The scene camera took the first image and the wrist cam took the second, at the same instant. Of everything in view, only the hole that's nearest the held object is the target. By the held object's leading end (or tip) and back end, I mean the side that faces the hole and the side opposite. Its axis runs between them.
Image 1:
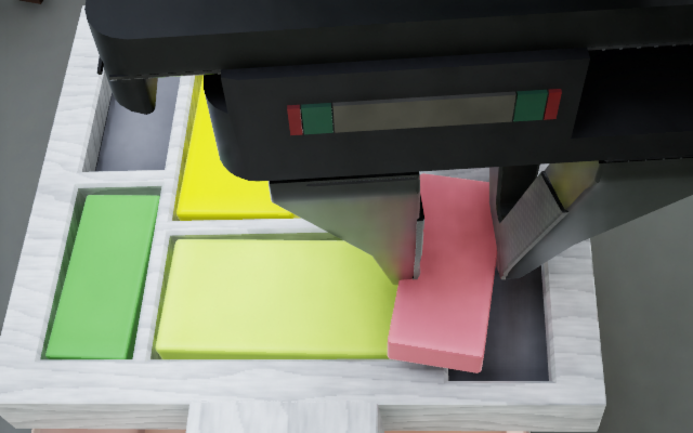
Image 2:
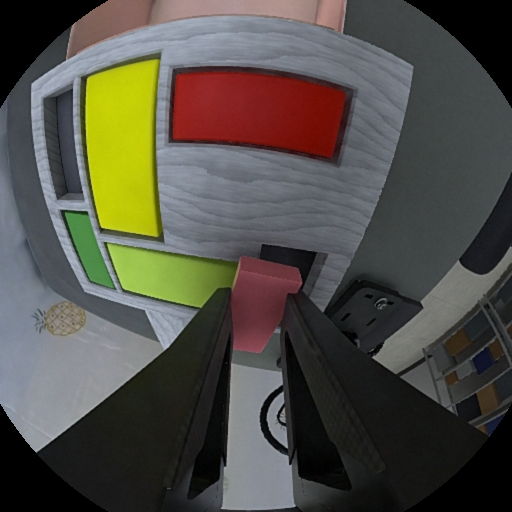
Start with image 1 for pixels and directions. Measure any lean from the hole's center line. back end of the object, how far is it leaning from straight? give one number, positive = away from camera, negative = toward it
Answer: +4°

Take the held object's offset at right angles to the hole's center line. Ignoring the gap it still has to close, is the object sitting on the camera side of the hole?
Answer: Yes

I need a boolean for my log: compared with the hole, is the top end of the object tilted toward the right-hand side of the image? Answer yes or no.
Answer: yes

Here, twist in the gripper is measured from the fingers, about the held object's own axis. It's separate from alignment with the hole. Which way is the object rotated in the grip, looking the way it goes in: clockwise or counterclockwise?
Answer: clockwise

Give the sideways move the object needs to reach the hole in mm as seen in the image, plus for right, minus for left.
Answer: +10 mm

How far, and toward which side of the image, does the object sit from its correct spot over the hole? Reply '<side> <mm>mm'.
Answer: left 10mm

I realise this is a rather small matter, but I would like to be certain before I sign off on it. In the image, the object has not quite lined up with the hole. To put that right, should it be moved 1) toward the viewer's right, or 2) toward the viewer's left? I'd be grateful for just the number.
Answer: 1

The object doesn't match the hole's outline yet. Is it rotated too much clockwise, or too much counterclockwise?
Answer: It's rotated too much clockwise.

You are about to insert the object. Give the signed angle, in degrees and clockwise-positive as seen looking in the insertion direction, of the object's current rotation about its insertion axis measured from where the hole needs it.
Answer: +8°

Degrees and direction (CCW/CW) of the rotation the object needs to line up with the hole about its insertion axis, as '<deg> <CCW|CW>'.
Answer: 8 CCW
